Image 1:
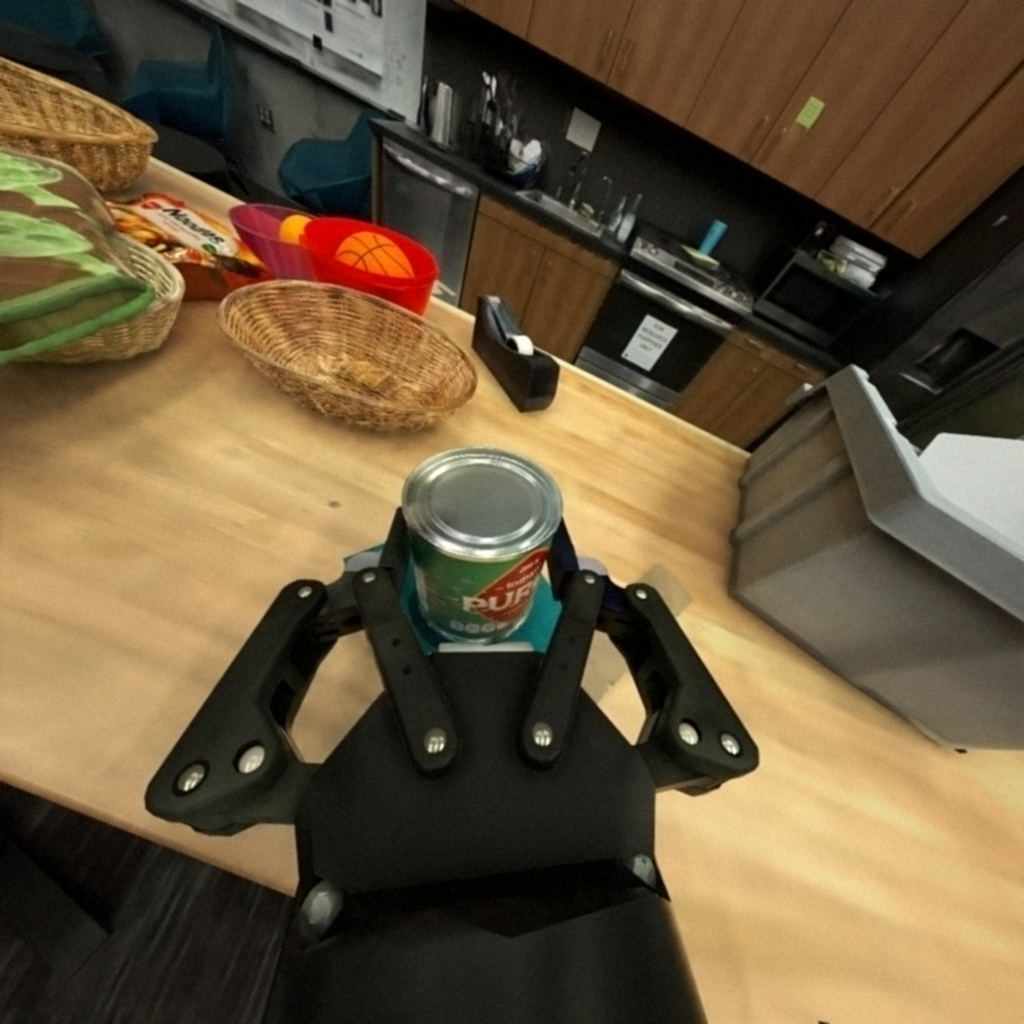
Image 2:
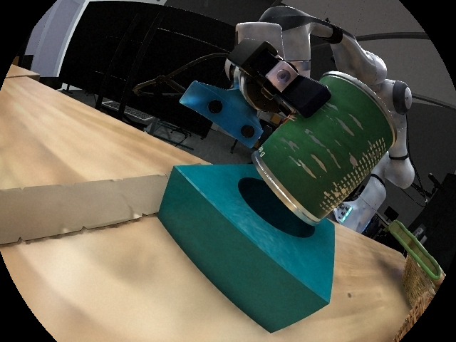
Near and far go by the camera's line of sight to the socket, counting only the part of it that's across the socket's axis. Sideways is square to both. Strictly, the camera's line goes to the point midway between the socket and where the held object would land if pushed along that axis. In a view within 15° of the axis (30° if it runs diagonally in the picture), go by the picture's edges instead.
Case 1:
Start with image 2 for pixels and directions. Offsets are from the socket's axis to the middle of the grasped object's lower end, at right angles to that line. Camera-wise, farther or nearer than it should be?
Nearer

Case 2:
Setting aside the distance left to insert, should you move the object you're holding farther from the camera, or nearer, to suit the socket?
Farther

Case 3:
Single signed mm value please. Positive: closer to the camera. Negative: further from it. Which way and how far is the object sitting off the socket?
2.9

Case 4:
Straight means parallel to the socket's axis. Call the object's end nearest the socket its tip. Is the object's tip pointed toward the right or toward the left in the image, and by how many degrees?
Toward the left, 13°

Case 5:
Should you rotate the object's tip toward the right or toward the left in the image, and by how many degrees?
Toward the right, 13°

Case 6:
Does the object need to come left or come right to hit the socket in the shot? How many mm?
Right, 2.1 mm

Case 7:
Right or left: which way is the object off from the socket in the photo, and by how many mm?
Left, 2.1 mm

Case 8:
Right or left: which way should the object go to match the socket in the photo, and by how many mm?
Right, 2.1 mm
